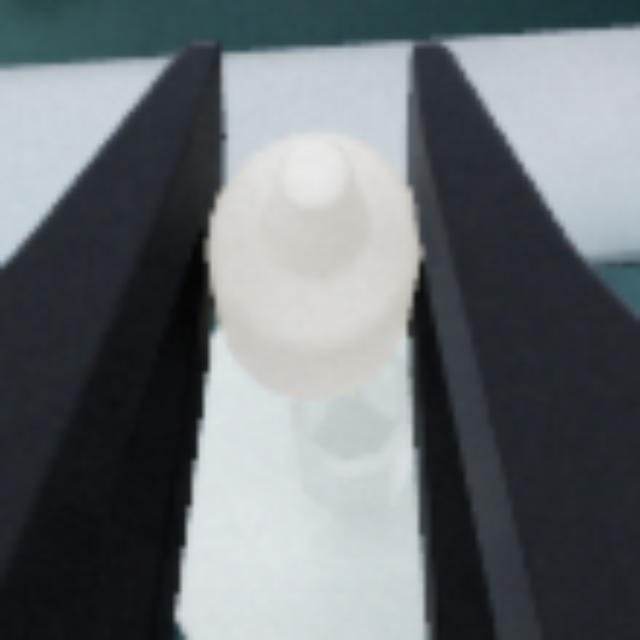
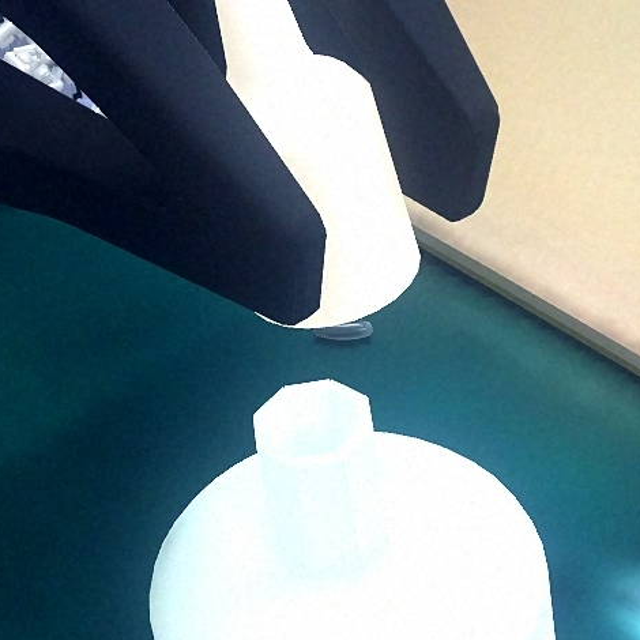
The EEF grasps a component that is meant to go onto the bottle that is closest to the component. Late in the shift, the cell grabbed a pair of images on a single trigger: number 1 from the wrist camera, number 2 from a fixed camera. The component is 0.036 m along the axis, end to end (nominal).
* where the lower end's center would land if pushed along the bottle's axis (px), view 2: (355, 423)
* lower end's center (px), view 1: (315, 290)
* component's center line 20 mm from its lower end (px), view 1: (308, 229)
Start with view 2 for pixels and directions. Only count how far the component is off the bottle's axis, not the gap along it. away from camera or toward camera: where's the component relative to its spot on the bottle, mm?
toward camera, 1 mm
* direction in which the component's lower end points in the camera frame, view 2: [0.30, 0.74, 0.60]
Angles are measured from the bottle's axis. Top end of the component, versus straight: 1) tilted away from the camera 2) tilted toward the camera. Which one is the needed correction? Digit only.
2
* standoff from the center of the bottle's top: 21 mm
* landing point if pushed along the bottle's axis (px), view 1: (322, 367)
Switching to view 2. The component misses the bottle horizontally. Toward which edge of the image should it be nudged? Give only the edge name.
left
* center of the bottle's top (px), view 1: (351, 403)
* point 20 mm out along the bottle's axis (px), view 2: (287, 279)
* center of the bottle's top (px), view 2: (313, 422)
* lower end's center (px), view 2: (331, 272)
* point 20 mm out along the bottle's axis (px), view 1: (348, 334)
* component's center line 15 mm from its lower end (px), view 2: (297, 142)
